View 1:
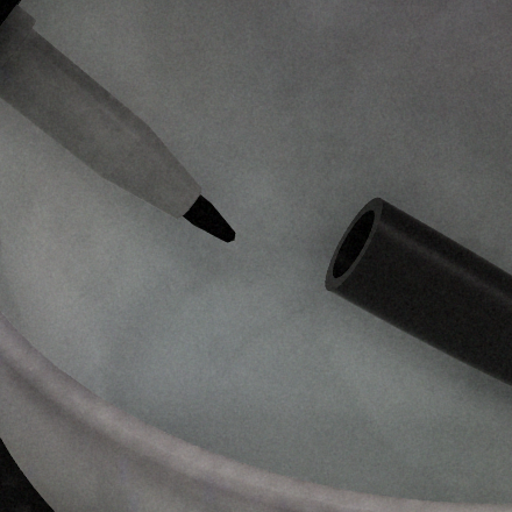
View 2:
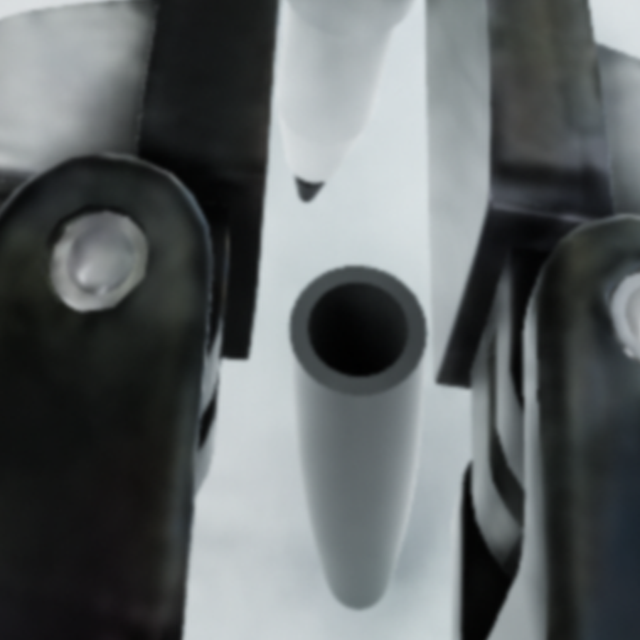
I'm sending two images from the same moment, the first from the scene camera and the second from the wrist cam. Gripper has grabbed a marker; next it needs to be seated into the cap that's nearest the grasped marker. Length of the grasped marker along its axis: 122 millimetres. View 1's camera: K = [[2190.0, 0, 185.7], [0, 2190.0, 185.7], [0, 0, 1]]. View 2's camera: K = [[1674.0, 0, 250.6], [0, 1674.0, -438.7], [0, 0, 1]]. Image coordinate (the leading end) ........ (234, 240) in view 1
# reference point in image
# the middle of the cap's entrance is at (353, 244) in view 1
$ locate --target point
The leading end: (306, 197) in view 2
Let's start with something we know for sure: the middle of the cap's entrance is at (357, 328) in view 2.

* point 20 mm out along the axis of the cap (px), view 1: (212, 164)
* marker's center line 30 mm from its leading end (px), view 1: (39, 82)
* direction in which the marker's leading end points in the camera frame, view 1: [0.77, 0.62, 0.17]
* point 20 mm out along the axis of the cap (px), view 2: (357, 198)
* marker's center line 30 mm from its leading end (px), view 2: (341, 12)
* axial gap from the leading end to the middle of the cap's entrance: 13.3 mm
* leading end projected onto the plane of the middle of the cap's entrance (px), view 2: (308, 281)
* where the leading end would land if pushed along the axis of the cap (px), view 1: (328, 292)
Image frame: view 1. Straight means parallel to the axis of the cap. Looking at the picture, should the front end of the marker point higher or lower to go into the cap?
higher
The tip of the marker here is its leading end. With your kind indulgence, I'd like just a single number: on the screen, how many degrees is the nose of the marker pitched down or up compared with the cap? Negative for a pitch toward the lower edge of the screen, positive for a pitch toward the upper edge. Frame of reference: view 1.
-10°
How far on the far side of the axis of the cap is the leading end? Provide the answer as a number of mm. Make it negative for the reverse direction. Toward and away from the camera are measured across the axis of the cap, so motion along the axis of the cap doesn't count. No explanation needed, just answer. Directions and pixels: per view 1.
-0.8
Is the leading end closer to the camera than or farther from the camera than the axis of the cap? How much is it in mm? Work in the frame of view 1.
closer, 0.8 mm
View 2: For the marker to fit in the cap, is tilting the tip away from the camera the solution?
No
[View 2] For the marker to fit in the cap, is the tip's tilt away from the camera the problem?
Yes
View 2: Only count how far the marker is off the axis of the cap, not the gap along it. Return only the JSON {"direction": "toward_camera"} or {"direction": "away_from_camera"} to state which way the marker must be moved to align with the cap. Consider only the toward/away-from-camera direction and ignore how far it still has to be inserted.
{"direction": "toward_camera"}
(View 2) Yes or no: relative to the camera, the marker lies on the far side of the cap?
Yes
